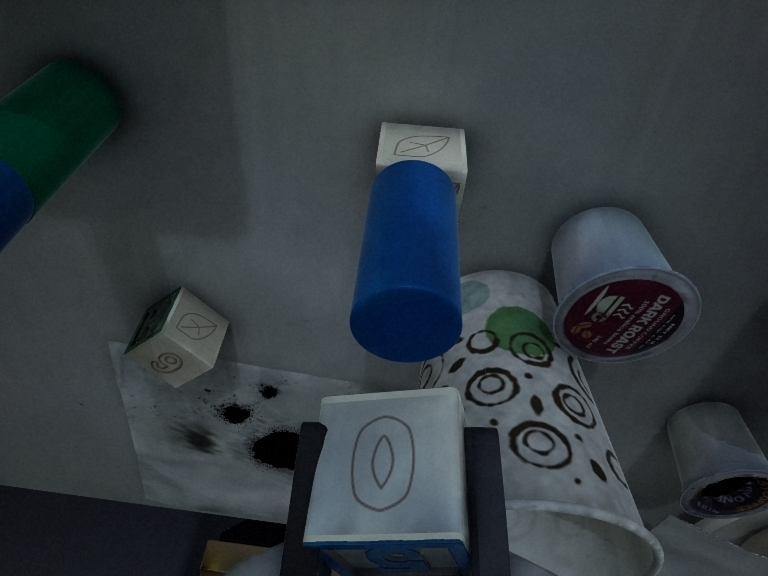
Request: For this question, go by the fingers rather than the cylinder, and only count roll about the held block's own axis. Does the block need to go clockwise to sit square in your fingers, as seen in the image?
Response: Yes
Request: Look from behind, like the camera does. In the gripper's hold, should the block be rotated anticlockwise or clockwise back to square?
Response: It should be rotated clockwise by 12 degrees.
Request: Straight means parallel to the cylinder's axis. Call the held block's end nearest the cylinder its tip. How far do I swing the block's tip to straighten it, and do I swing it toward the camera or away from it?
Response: 9°, away from the camera
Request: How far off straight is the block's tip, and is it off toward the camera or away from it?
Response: 9°, toward the camera
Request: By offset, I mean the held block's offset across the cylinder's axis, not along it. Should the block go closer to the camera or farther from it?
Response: Closer
